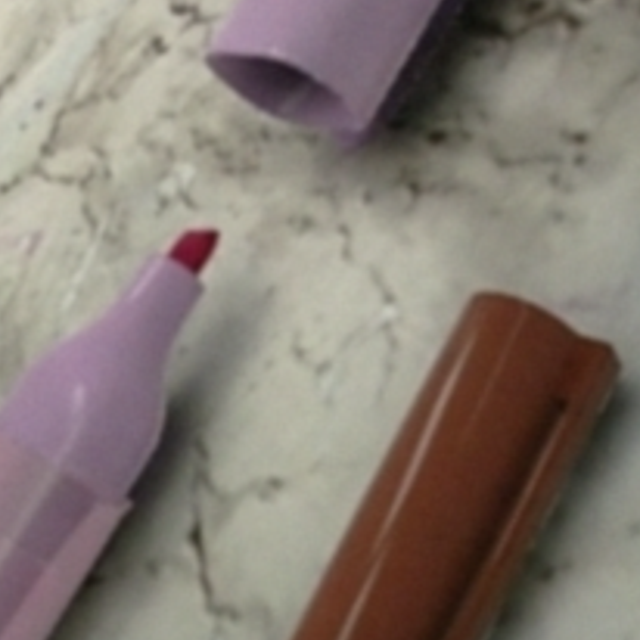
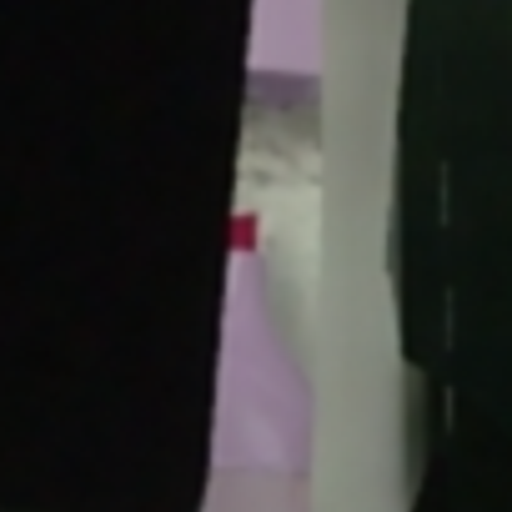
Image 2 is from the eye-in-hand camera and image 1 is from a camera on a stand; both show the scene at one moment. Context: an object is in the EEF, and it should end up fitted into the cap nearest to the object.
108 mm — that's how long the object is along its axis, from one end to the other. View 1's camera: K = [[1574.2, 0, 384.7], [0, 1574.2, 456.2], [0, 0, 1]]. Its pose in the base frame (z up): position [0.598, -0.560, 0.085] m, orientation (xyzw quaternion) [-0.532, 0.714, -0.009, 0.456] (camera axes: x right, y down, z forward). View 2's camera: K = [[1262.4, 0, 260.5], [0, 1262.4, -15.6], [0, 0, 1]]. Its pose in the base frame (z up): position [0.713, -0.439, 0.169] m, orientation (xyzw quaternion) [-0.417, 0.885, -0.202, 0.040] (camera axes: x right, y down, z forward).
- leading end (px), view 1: (209, 227)
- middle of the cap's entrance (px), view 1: (282, 92)
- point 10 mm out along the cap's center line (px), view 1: (236, 169)
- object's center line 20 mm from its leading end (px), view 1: (109, 378)
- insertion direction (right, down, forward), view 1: [0.49, -0.87, 0.11]
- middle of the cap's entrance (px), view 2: (282, 87)
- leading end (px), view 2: (242, 210)
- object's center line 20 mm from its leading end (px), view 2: (231, 371)
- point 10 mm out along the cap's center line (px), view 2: (278, 162)
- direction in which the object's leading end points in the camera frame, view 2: [0.07, -0.91, 0.40]
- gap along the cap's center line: 16.1 mm
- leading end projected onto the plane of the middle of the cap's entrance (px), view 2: (251, 90)
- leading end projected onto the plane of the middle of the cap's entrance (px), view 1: (281, 105)

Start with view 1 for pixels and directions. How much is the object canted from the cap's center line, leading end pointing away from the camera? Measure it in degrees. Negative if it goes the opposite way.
1

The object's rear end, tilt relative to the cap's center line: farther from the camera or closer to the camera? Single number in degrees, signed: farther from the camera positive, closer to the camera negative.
-1

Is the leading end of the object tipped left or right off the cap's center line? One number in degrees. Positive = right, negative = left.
3

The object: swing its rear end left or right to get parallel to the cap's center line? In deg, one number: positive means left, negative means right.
-3

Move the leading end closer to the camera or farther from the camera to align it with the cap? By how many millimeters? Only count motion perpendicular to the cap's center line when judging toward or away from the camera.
4.7 mm closer

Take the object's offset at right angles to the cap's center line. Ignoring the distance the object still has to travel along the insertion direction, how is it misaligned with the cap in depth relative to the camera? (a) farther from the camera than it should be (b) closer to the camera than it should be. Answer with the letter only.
a

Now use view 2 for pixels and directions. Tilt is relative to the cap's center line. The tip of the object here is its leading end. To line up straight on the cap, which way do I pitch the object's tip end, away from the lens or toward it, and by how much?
Toward the lens, 3°
